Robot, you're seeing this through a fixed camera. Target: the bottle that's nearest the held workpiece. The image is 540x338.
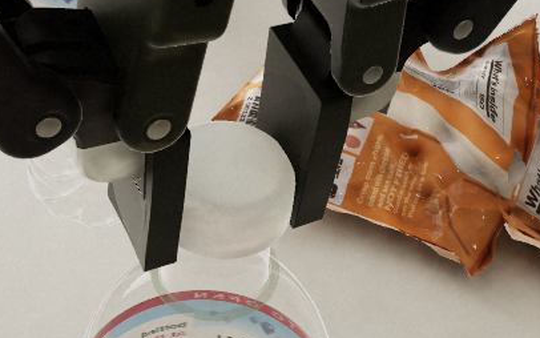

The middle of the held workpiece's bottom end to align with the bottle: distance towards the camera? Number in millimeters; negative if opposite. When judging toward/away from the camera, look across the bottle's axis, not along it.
1.6

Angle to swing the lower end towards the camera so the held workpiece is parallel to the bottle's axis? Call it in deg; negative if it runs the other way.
3
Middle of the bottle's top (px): [217, 235]
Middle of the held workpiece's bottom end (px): [221, 205]
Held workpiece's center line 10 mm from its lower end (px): [225, 172]
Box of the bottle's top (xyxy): [162, 196, 271, 278]
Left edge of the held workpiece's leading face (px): [151, 198]
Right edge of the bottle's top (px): [271, 239]
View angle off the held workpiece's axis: 40°
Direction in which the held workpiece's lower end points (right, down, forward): [-0.15, 0.66, 0.74]
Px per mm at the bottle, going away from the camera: 3.6
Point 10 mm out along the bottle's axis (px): [219, 203]
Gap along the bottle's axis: 7.7 mm
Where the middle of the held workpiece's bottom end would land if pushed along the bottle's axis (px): [219, 230]
